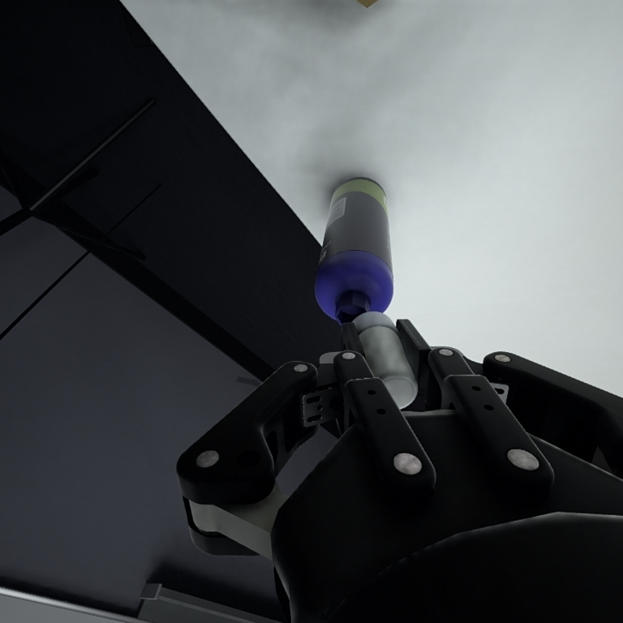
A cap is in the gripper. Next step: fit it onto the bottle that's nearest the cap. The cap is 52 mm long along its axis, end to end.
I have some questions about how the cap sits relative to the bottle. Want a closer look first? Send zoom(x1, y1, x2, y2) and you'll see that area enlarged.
zoom(300, 240, 540, 480)
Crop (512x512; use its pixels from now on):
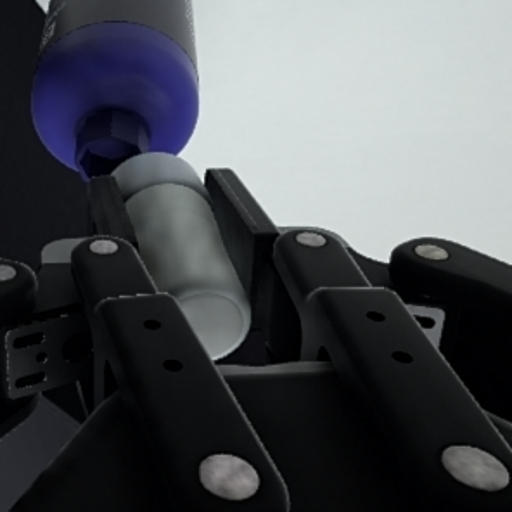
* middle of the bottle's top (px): (110, 163)
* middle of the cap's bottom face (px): (151, 197)
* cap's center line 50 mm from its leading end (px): (200, 322)
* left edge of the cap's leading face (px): (101, 198)
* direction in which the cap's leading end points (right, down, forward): [-0.02, -0.41, 0.91]
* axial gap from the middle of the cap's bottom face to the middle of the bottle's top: 15 mm
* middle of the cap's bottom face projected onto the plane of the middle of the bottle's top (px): (151, 155)
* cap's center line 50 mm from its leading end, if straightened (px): (152, 377)
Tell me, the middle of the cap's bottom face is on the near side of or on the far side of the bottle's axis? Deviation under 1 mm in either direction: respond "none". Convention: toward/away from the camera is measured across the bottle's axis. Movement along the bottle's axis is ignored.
near side
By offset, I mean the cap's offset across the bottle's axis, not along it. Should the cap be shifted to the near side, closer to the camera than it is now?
No
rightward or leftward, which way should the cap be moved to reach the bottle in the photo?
leftward
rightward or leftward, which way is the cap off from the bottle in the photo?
rightward
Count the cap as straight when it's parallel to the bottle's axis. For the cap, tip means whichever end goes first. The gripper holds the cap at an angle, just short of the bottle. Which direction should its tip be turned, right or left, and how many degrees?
Right, 10 degrees
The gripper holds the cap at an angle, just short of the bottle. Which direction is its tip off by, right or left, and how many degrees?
Left, 10 degrees
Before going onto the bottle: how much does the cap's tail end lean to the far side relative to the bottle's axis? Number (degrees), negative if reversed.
-18
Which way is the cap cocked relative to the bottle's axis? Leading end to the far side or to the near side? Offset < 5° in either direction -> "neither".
far side
